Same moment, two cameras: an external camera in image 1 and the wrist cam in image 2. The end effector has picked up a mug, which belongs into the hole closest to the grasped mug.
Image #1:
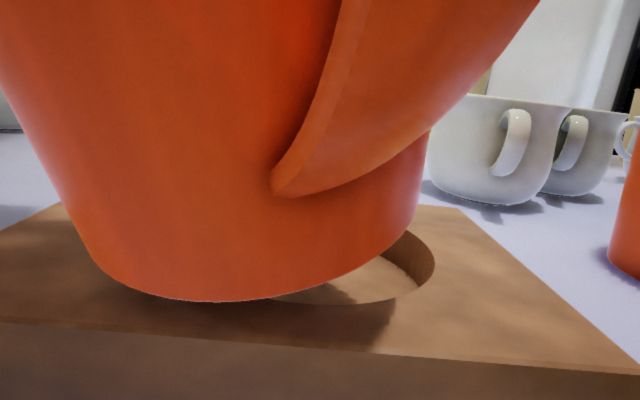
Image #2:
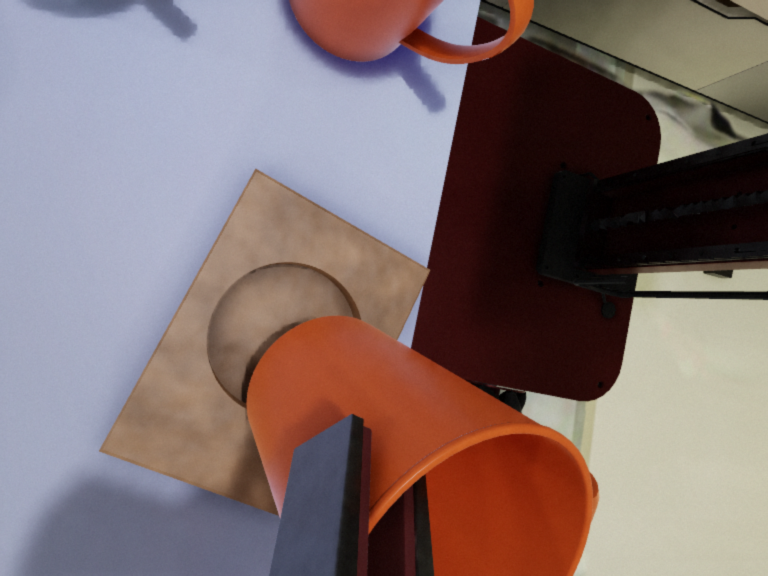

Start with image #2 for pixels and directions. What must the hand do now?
Swing the mug's back end 8° left and 16° up in the image, pivoting on its leading end. Move the mug 13 mm left and 20 mm up in the image. Then slide it straight in.
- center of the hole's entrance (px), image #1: (305, 237)
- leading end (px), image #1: (257, 189)
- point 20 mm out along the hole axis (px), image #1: (313, 167)
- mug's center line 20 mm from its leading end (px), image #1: (244, 98)
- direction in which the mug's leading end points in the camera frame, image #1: [0.05, 0.86, 0.51]
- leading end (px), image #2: (326, 390)
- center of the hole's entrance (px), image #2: (289, 339)
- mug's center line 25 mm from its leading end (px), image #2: (349, 418)
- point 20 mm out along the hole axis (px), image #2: (296, 344)
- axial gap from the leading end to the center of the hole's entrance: 18 mm
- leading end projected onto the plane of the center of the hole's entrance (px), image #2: (317, 382)
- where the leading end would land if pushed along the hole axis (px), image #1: (252, 265)
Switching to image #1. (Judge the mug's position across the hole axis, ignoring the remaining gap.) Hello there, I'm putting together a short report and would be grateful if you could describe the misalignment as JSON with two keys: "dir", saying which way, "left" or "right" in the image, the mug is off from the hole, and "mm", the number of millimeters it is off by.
{"dir": "left", "mm": 13}
